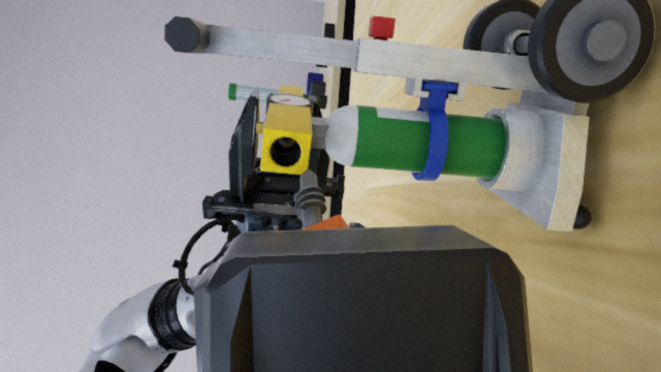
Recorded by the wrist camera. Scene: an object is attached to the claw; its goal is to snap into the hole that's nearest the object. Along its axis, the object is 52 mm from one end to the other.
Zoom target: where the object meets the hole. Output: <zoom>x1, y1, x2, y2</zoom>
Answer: <zoom>250, 120, 380, 250</zoom>
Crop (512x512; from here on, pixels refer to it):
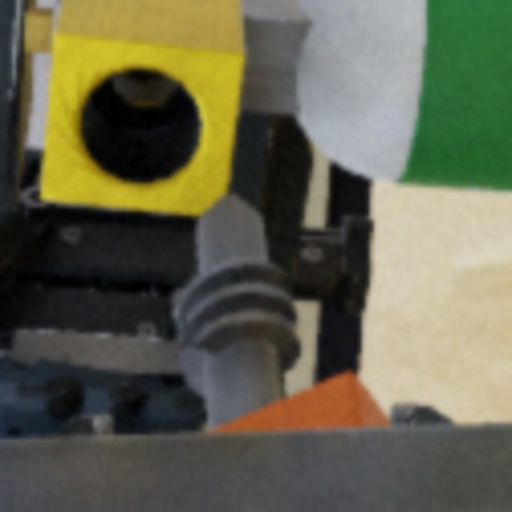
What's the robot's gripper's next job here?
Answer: Swing the object's rear end 15 degrees toward the viewer, pivoting on its leading end. Shift the object 9 mm to the left and 7 mm toward the viewer. Then push it straight in.
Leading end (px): (228, 202)
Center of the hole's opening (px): (140, 128)
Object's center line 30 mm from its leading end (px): (243, 400)
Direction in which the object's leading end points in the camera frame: [-0.08, -0.64, 0.76]
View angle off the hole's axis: 21 degrees
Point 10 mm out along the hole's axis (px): (138, 163)
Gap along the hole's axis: 3 mm
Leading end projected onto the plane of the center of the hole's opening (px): (227, 191)
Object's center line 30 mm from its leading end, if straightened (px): (237, 330)
